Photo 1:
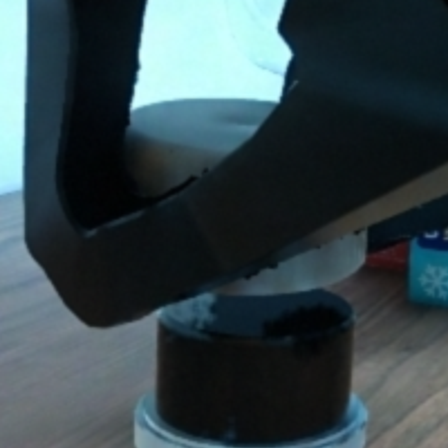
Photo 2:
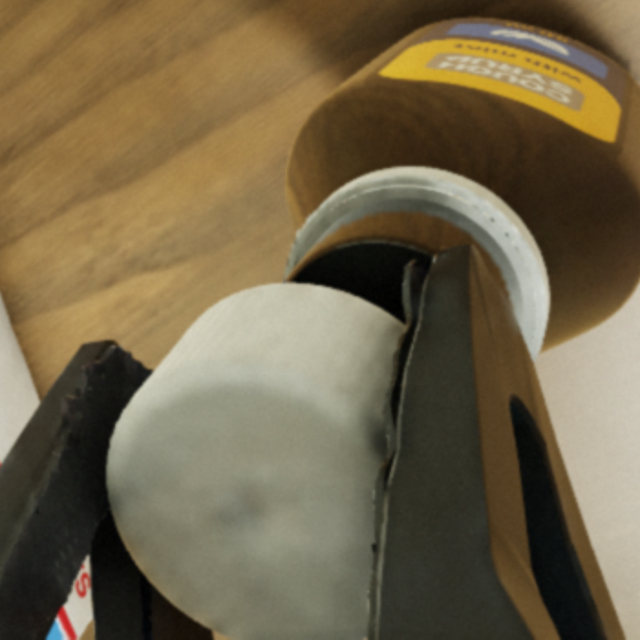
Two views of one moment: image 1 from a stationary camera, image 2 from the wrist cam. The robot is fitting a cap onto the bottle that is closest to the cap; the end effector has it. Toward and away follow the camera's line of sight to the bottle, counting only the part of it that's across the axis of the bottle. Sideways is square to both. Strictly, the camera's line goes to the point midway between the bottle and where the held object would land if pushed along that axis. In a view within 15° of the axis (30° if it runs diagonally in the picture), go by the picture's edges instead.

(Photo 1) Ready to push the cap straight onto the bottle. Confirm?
Not yet. Swing the cap's back end 5° away from the camera, pivoting on its leading end. Shift the cap 2.6 mm right and 5.6 mm away from the camera. Then guide it straight on.
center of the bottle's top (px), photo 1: [259, 305]
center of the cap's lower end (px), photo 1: [240, 248]
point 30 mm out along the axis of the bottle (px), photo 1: [271, 73]
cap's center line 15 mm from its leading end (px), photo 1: [246, 128]
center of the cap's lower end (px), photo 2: [313, 425]
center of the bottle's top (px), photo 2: [383, 355]
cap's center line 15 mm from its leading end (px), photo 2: [260, 515]
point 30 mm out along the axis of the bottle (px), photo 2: [300, 504]
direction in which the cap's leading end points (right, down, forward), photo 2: [0.28, -0.36, 0.89]
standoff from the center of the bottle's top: 9.1 mm
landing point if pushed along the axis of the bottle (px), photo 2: [337, 386]
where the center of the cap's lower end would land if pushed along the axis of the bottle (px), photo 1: [237, 318]
